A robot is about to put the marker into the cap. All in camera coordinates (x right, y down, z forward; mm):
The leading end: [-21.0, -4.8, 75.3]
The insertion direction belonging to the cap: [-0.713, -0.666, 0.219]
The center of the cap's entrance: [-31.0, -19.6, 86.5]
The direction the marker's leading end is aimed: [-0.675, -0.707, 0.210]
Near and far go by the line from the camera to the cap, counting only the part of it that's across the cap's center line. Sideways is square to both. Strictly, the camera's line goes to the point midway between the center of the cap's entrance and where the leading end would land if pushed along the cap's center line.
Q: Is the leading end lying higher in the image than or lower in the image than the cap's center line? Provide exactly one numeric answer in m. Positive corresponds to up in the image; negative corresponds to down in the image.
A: -0.0048

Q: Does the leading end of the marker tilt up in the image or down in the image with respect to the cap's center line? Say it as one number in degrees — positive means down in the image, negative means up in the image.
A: -3

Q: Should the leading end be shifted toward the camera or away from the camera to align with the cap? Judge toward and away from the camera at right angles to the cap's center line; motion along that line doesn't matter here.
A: away
